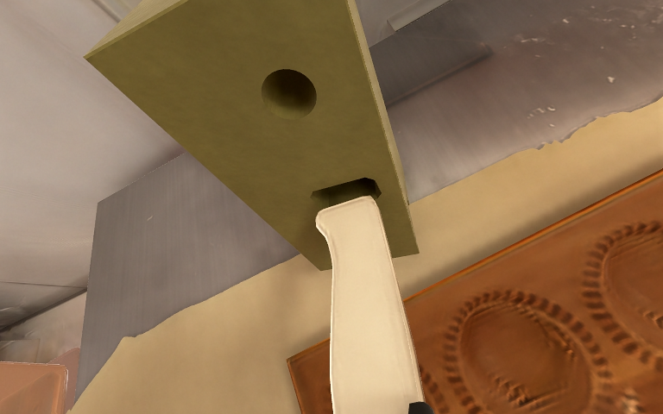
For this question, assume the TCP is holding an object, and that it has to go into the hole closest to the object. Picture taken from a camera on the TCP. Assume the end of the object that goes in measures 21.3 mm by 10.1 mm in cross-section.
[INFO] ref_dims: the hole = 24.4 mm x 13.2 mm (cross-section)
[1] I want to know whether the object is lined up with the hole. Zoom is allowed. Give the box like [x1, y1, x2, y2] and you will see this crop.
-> [110, 44, 480, 414]
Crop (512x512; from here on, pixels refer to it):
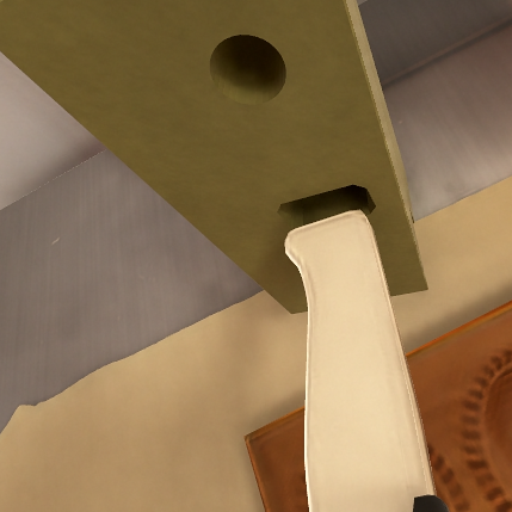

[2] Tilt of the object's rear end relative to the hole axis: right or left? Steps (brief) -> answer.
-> Leading end at (328, 226)
50 mm back along its center line: (357, 459)
If it were straight, that would be at (345, 464)
The difference has a component of 12.5 px right
At about 6.07 px/mm, that's 12.5 / 6.07 = 2.1 mm
Its rear end leans asin(2.1 / 50) = 2° that way, so its leading end points left
So: Right

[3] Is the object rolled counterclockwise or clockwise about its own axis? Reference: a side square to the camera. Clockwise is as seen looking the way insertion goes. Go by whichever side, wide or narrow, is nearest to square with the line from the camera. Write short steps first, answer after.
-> Across its leading end, its midline runs from (292, 237) to (366, 214)
Square to the camera, that would run from (289, 231) to (367, 221)
So it's rolled about 15° counterclockwise
So: Counterclockwise

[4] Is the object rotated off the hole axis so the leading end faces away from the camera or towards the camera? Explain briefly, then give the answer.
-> If it were straight, the object would be seen about 55° from end-on
It's seen about 48° from end-on
Its rear end leans 55 - 48 = 7° towards the camera, so its leading end points away from the camera
So: Away

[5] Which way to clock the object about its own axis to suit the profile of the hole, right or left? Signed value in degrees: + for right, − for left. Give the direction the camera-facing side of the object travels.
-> +1

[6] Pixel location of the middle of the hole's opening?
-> (326, 209)

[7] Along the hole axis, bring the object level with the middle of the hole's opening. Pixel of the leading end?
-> (327, 209)

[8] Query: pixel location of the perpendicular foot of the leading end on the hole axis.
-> (327, 226)

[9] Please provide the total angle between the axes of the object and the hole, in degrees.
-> 7
